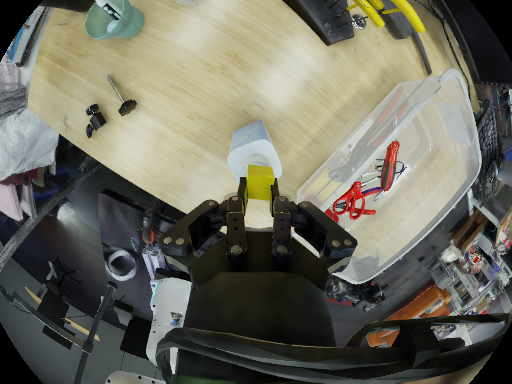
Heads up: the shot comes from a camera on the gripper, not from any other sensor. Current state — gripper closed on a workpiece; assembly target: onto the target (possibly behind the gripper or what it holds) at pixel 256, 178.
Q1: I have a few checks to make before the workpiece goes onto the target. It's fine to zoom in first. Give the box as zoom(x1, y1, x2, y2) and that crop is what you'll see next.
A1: zoom(210, 110, 310, 210)
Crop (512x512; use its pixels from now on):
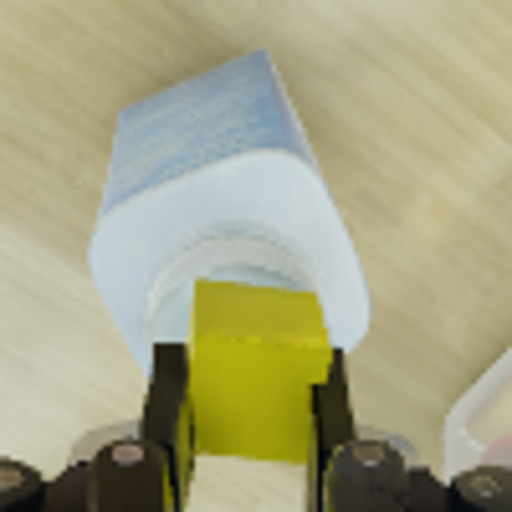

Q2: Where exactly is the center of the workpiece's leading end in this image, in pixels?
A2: (247, 339)

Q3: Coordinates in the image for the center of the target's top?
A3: (238, 349)

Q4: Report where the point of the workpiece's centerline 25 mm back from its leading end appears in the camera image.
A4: (253, 401)

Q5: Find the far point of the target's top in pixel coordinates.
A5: (245, 428)

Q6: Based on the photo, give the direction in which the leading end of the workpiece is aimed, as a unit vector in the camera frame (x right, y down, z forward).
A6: [-0.03, -0.52, 0.85]

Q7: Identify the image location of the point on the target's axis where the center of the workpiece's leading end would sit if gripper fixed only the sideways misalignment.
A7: (239, 356)

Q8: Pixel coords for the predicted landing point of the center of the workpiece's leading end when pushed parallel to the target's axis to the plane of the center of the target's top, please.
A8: (246, 333)

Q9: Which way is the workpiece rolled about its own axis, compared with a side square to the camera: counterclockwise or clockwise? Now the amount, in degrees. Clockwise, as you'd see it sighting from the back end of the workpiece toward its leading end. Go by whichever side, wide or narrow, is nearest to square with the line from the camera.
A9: Clockwise, 13.8 degrees

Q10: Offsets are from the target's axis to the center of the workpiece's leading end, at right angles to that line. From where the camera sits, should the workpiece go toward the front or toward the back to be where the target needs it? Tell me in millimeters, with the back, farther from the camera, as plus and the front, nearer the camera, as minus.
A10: +3.7 mm

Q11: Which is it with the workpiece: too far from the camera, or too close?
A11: Too close to the camera, 3.7 mm.

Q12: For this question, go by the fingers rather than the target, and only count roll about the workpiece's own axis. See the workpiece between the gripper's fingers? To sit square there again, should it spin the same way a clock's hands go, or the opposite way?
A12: It should spin the opposite way to a clock's hands, by 8.2°.
